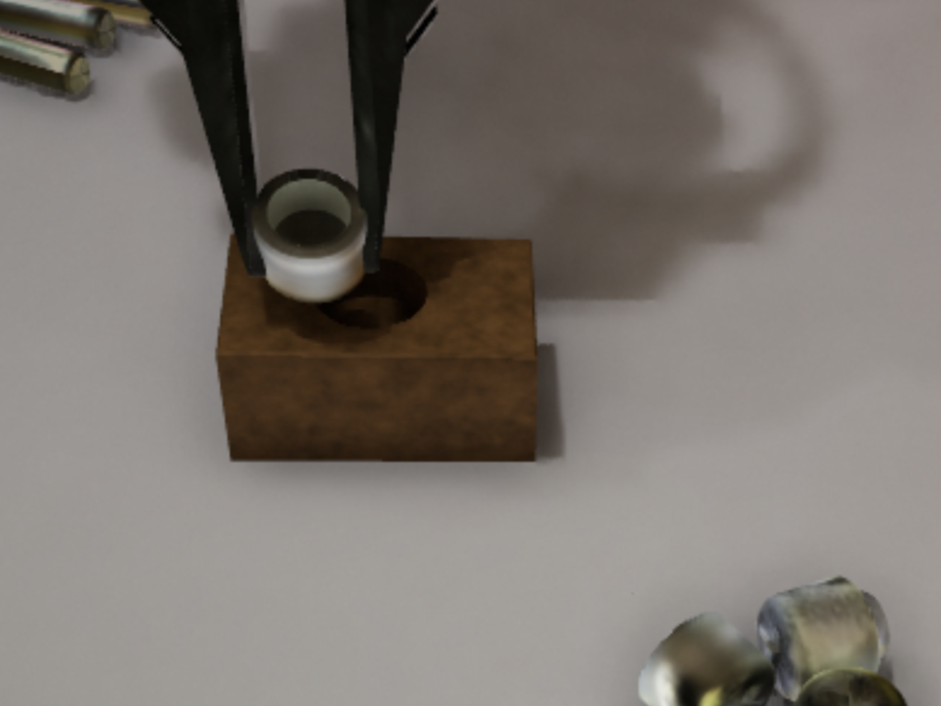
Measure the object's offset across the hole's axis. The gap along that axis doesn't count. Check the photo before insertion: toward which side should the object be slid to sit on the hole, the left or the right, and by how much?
The right, 7 mm

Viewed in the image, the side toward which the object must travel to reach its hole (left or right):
Right

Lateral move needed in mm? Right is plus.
7 mm

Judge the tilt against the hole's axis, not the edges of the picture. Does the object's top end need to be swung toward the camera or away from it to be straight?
The top end needs to be swung away from the camera.

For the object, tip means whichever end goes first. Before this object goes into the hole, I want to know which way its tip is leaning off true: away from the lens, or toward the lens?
Away from the lens

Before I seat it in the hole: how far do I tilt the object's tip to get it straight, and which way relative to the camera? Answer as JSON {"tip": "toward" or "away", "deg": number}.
{"tip": "toward", "deg": 17.2}

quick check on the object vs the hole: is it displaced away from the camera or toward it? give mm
toward the camera, 2 mm
